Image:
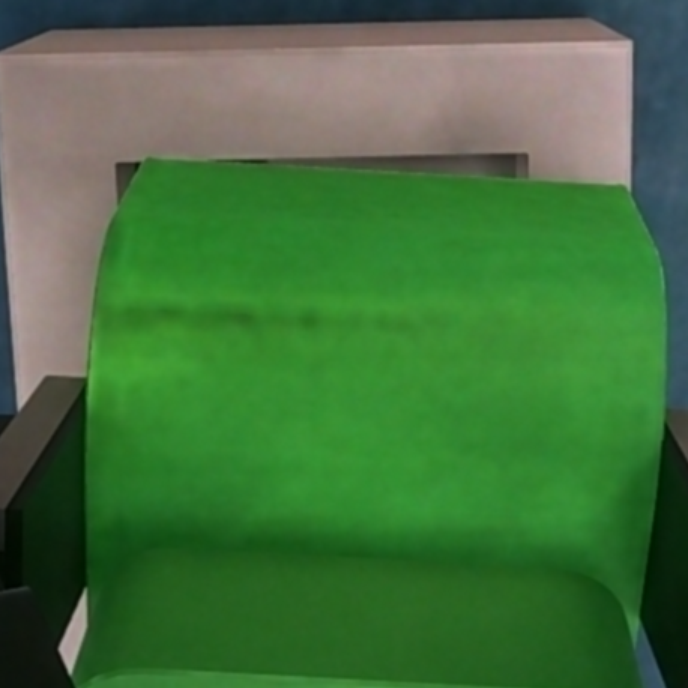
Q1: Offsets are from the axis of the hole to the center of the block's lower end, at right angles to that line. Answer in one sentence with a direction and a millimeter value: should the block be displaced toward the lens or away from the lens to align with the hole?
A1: It should be displaced 7.5 mm away from the lens.

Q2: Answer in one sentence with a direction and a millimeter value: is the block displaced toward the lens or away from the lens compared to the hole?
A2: It is displaced 7.5 mm toward the lens.

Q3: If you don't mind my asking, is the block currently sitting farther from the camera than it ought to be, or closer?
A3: closer

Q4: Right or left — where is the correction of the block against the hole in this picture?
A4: Left

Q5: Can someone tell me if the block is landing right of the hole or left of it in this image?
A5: It's landing right of it.

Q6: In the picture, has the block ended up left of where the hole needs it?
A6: No

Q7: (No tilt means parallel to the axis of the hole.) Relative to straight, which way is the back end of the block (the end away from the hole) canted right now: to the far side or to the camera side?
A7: Far side

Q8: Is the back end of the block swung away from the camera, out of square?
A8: Yes

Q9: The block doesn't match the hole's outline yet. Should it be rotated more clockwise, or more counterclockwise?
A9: It should be rotated more counterclockwise.
